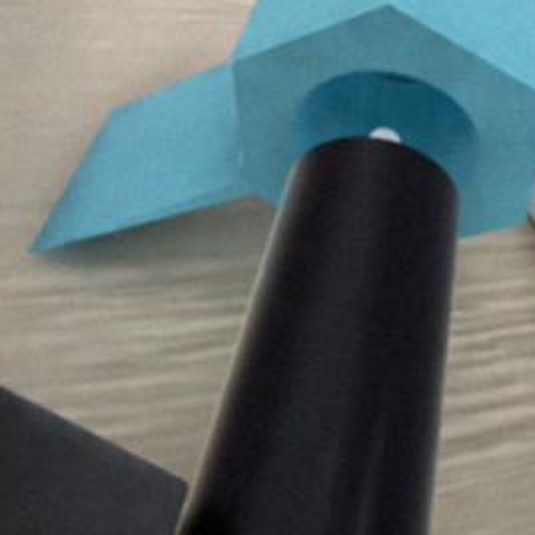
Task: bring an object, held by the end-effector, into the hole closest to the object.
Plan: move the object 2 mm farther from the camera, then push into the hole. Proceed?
Yes. It's already straight, so go ahead.
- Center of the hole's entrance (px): [383, 146]
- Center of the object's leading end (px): [385, 139]
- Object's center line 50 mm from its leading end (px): [316, 483]
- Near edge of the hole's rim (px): [398, 72]
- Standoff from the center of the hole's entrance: 1 mm
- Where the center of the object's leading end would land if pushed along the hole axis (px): [386, 134]
